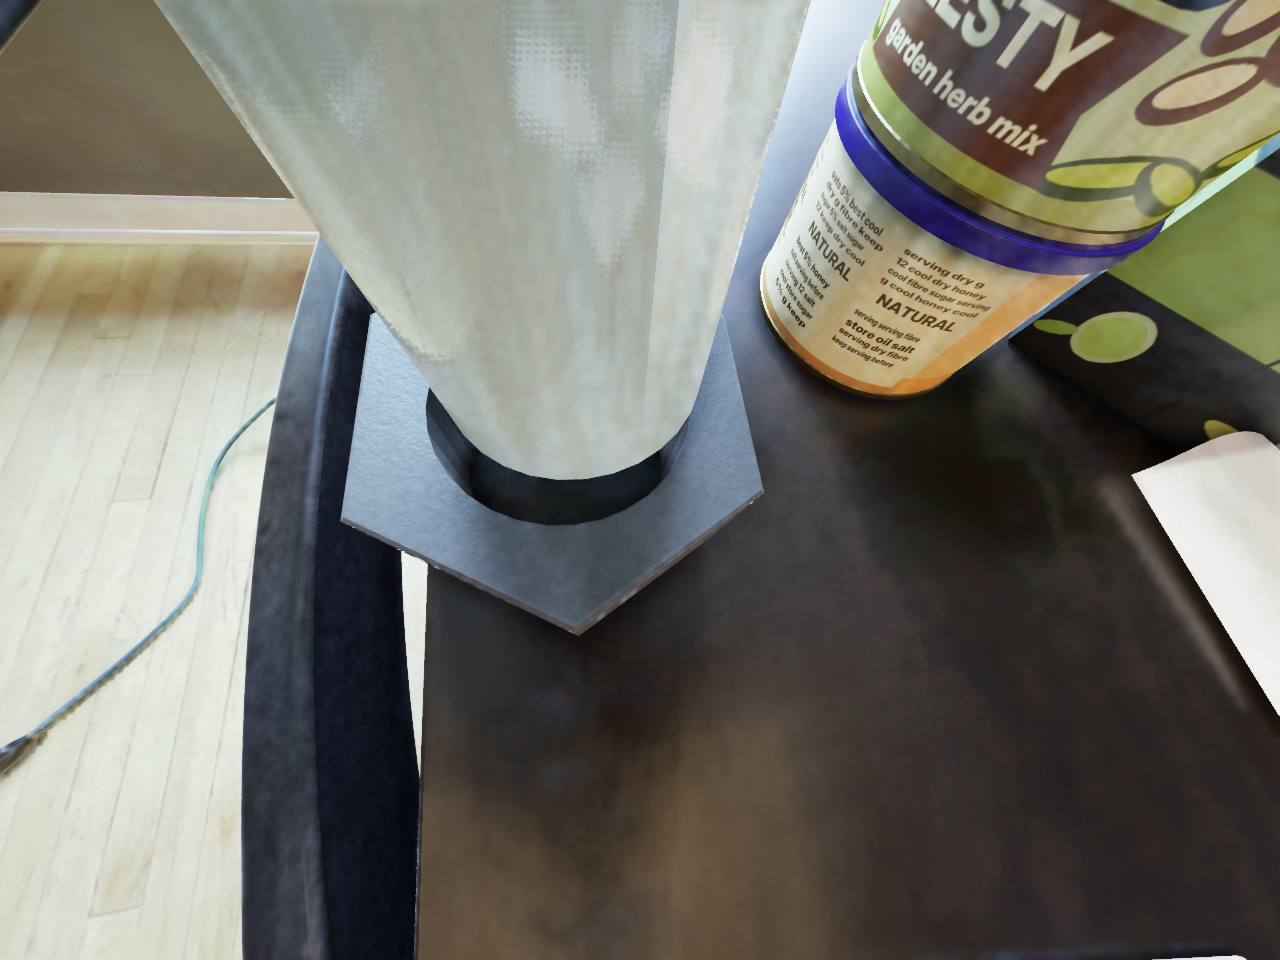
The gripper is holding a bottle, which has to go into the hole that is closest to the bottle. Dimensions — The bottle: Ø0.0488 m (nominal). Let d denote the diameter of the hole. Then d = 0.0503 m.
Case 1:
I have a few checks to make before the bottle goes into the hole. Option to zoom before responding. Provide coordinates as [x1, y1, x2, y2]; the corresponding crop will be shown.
[150, 0, 930, 780]
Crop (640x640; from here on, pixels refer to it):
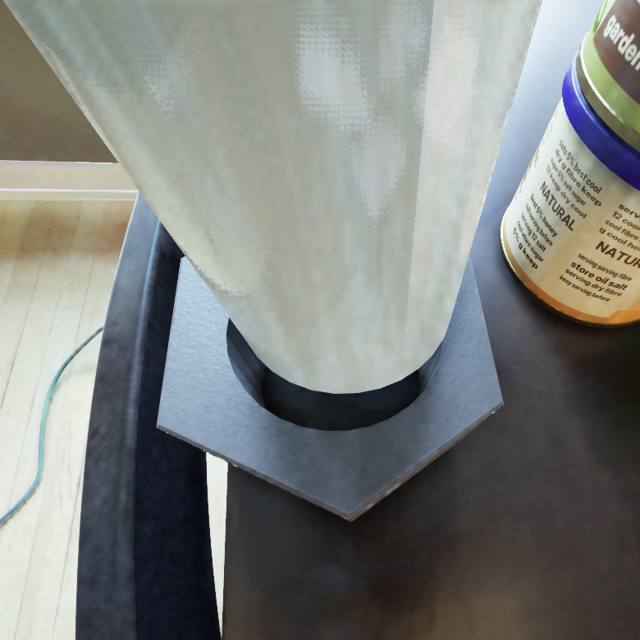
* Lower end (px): [348, 298]
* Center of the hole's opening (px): [338, 328]
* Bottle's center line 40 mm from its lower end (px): [314, 94]
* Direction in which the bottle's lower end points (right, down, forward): [-0.04, 0.39, 0.92]
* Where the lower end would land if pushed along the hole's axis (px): [348, 308]
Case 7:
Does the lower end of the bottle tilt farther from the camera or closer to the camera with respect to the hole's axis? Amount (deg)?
Closer, 2°
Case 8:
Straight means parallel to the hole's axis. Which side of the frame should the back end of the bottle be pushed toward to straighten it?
Right
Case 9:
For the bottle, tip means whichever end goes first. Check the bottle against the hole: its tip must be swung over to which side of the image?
Left
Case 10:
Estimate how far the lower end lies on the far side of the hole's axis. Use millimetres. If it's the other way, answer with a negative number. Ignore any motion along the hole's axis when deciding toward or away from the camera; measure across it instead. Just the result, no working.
6
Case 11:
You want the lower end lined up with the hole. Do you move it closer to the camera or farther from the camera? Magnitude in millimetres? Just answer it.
Closer, 6 mm
